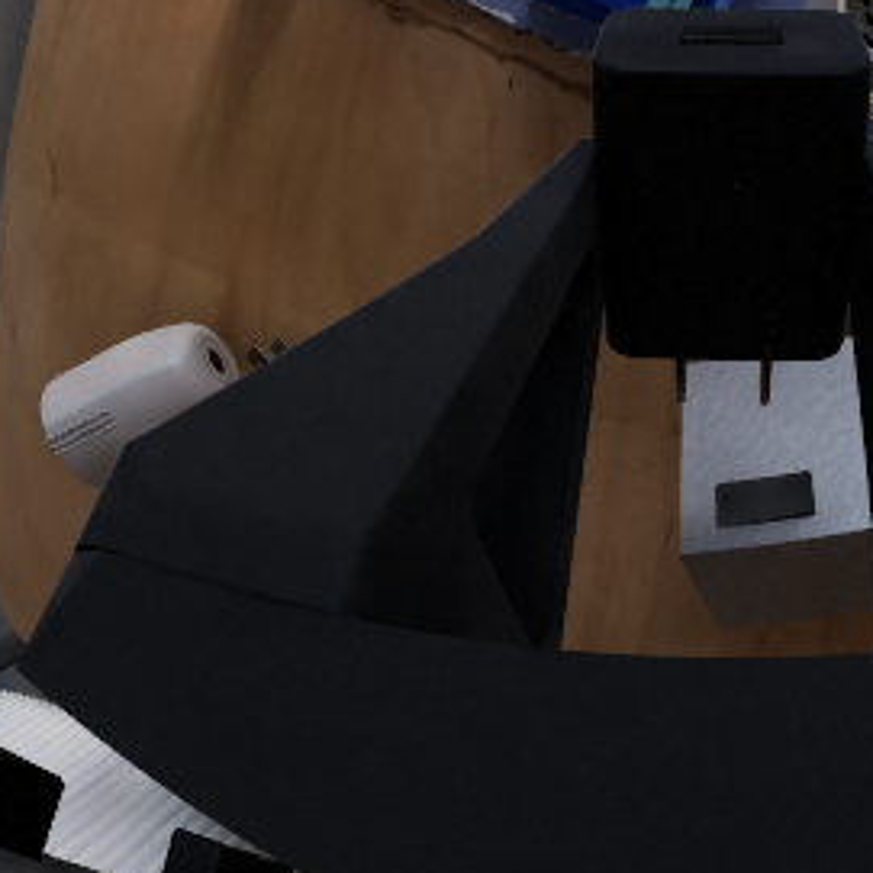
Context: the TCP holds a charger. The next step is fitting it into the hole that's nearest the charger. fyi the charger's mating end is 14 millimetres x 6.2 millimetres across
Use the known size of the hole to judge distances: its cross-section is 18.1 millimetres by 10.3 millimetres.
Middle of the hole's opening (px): [764, 499]
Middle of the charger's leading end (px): [722, 392]
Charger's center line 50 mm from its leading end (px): [730, 106]
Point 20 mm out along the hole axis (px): [744, 442]
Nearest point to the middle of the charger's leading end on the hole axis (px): [724, 384]
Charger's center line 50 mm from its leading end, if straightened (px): [638, 136]
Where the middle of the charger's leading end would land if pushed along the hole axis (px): [763, 507]
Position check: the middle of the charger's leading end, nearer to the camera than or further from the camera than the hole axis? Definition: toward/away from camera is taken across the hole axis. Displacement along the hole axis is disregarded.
Nearer
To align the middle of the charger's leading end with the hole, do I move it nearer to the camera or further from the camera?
Further
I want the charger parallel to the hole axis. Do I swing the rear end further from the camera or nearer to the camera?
Nearer
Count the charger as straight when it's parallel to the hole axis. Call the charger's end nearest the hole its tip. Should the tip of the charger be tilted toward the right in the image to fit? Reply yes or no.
yes
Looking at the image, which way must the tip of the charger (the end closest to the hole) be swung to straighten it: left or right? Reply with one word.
right
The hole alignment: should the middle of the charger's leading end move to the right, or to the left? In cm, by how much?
Right, 0.07 cm
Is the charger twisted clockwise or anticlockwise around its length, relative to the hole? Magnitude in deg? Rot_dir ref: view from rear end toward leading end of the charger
Clockwise, 2°
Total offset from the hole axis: 0.17 cm
